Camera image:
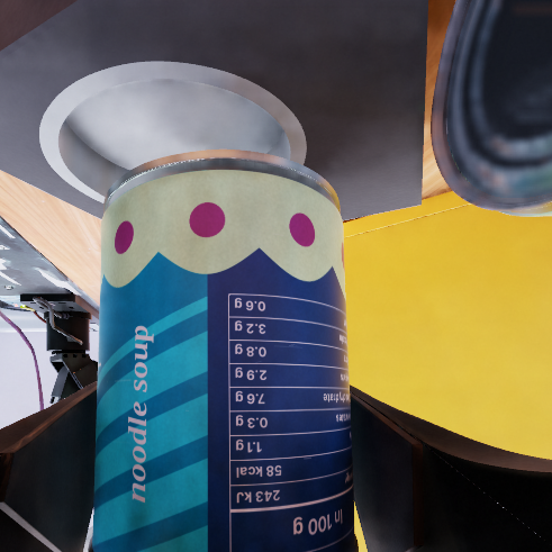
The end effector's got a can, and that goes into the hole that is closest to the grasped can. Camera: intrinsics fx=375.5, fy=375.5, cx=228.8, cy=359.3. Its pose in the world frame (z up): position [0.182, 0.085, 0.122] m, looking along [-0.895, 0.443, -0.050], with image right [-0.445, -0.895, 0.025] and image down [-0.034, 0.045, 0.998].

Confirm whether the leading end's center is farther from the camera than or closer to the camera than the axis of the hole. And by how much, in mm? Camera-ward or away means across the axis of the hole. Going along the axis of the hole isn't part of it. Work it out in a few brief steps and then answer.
Leading end at (222, 223), hole at (178, 166)
Gap along the axis ≈ 25.4 mm
Pushed straight in, it lands at (220, 156)
Its miss has a component of 10.9 px closer to the camera
Scale that way ≈ 1.51 px/mm
Offset = 10.9 / 1.51 = 7.2 mm
So: 7.2 mm closer
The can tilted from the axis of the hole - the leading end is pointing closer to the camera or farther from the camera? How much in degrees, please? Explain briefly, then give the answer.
If it were straight, the can would be seen about 67° from end-on
It's seen about 64° from end-on
Its rear end leans 67 - 64 = 3° closer to the camera, so its leading end points farther from the camera
So: 3° farther
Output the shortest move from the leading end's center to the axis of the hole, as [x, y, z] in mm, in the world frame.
[1.8, 17.5, 0.0]
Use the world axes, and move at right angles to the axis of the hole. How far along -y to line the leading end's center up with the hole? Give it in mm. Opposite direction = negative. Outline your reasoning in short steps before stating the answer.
Move right ≈ -16.0 mm, along [-0.50, -0.86, 0.00]
Move farther from the camera ≈ 7.2 mm, along [-0.86, 0.50, 0.00]
y: -16.0 × -0.86 + 7.2 × 0.5 = 17.4 mm
So: -17.4
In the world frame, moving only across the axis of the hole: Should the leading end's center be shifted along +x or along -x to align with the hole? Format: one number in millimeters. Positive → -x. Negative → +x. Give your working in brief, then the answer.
Move right ≈ -16.0 mm, along [-0.50, -0.86, 0.00]
Move farther from the camera ≈ 7.2 mm, along [-0.86, 0.50, 0.00]
x: -16.0 × -0.5 + 7.2 × -0.86 = 1.8 mm
So: -1.8
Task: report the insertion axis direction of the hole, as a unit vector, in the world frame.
[0.00, 0.00, -1.00]
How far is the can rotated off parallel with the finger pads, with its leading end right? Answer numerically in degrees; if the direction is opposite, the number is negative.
1
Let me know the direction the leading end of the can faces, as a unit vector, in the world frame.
[-0.06, 0.01, -1.00]
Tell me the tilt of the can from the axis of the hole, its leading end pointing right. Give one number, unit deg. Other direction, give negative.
1
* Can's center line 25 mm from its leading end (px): (222, 288)
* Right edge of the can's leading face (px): (333, 225)
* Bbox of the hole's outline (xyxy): [58, 78, 290, 214]
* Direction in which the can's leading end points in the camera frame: [0.00, -0.99, 0.10]
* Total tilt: 3°
